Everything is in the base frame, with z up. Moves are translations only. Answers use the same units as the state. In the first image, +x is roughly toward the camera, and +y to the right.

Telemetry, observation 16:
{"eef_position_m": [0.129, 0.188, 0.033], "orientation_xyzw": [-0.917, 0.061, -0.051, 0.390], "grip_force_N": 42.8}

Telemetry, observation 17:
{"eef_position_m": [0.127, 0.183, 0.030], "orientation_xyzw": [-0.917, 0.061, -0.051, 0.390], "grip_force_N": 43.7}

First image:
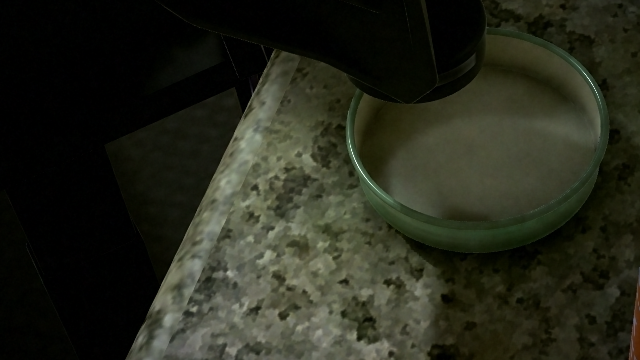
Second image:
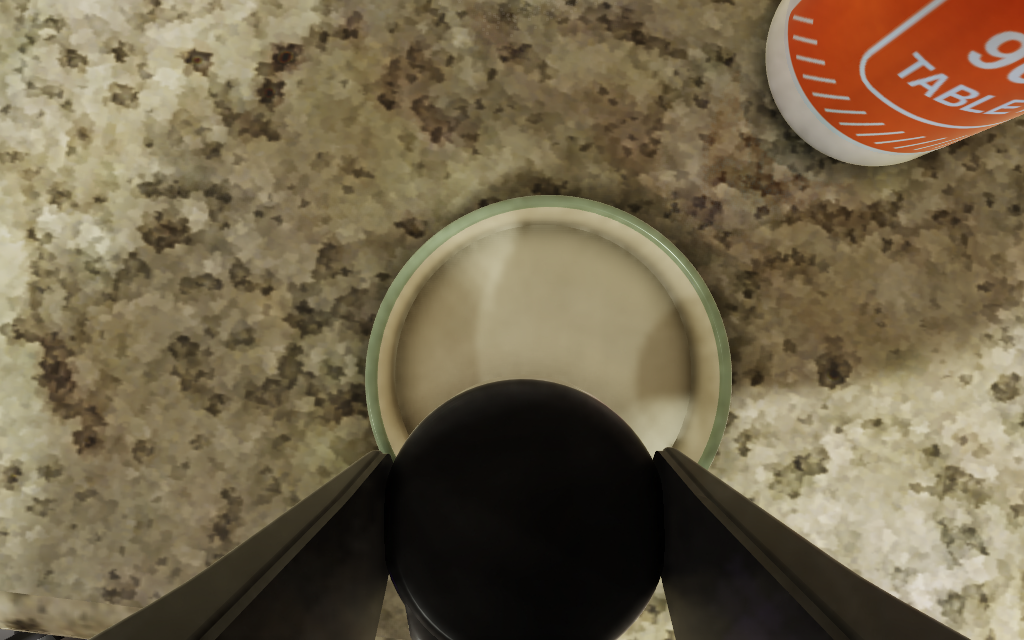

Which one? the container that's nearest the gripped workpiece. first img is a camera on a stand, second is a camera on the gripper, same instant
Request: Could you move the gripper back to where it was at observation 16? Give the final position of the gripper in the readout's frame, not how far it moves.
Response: [0.129, 0.188, 0.033]
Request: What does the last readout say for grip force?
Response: 43.7 N
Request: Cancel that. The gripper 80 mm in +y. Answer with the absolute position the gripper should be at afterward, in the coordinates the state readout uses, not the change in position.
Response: [0.127, 0.263, 0.030]
